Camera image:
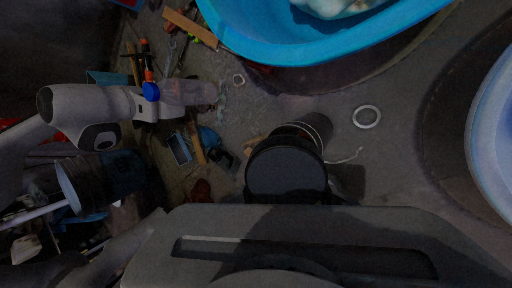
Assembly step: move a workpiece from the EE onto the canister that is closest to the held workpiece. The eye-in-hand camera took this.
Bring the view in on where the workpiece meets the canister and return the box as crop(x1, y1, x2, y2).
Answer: crop(220, 70, 380, 230)
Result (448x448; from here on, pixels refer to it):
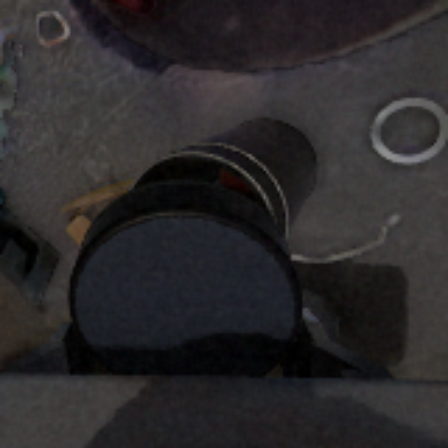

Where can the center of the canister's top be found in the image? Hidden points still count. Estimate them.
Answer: [192, 231]

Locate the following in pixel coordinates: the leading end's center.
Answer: [180, 277]

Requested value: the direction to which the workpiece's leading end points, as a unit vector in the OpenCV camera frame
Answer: [0.16, -0.40, 0.90]

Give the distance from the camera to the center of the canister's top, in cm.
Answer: 22.7 cm

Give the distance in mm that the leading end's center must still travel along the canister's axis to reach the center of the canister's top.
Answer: Hard to tell at this size: about 29 to 53 mm. A closer look would settle it.

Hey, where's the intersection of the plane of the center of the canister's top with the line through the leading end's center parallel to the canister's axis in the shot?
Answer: [215, 238]

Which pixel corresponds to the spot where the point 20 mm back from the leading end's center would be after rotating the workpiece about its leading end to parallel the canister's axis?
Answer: [160, 298]

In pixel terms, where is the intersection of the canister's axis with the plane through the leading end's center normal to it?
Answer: [153, 267]

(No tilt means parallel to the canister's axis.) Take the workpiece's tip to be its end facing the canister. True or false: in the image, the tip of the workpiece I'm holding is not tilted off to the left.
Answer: False

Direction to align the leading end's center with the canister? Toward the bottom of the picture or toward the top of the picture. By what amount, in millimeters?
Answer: up, 1.6 mm

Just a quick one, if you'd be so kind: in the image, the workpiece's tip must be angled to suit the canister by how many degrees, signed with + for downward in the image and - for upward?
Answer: +7°

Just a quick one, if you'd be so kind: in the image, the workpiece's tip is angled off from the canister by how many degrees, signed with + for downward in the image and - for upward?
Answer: -7°
